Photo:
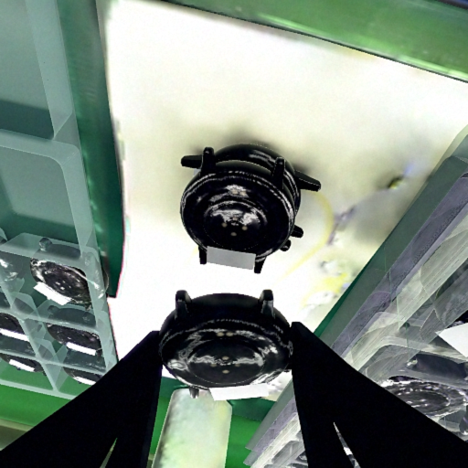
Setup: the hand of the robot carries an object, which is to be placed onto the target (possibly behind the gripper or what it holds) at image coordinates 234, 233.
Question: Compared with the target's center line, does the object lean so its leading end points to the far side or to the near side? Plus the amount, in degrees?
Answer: far side, 5 degrees
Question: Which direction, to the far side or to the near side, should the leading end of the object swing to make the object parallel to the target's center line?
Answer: near side
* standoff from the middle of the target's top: 31 mm
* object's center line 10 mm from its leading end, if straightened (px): (221, 360)
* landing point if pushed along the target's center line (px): (237, 269)
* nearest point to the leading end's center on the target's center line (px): (220, 297)
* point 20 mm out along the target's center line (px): (225, 271)
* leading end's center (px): (226, 333)
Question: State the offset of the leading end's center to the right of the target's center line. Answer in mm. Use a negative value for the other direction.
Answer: 4
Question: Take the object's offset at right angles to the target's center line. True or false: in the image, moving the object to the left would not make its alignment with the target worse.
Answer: True
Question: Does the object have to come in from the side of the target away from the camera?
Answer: Yes
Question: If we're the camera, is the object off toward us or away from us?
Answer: away from us
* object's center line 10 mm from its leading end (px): (225, 359)
